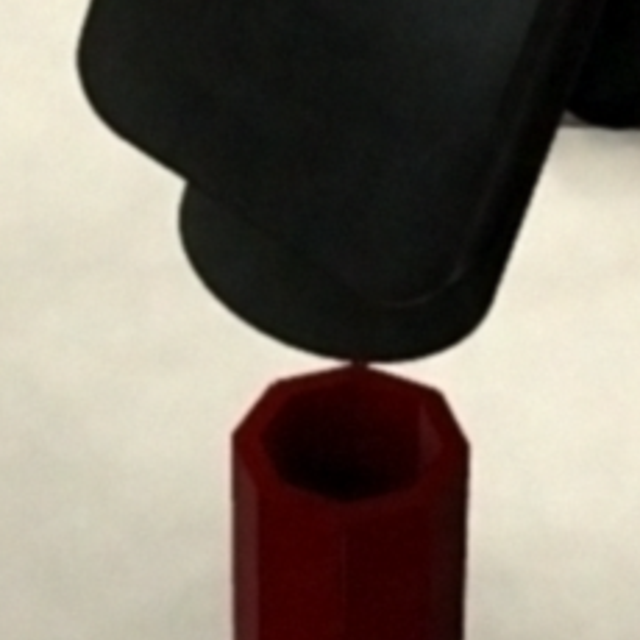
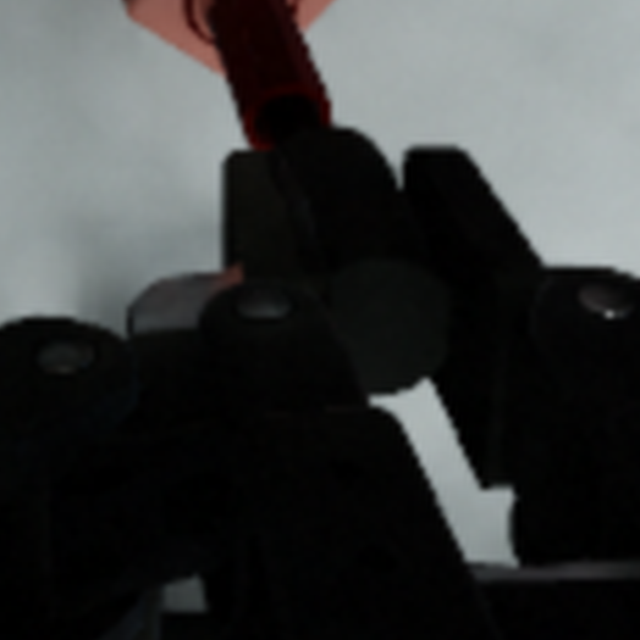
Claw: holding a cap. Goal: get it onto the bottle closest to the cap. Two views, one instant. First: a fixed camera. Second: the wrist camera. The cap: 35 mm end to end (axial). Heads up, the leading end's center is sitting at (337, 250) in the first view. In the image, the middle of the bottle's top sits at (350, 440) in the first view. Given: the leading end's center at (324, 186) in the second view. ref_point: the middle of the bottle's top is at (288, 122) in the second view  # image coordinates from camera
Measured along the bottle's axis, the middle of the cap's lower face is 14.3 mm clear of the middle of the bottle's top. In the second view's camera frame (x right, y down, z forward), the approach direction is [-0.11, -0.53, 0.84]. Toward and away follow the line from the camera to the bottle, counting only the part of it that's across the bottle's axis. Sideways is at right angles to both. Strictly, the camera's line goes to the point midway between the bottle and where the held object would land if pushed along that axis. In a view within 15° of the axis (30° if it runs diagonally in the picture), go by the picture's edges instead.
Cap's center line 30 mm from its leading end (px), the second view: (369, 306)
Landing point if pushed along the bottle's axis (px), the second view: (299, 120)
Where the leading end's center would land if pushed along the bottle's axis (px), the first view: (335, 457)
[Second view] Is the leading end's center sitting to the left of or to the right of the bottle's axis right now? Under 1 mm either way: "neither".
Right
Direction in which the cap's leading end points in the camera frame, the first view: [-0.26, 0.71, 0.66]
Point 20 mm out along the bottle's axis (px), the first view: (354, 146)
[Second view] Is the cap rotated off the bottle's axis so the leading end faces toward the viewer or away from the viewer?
Away
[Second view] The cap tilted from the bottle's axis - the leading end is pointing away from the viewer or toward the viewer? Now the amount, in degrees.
Away, 14°
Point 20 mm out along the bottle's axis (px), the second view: (323, 216)
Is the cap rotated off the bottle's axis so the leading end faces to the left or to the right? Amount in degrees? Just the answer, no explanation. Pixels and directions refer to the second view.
0°
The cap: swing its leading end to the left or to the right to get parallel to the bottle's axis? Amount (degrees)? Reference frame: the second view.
0°
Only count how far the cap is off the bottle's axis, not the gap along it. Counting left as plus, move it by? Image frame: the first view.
-0.8 mm
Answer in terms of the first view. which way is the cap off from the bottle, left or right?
left
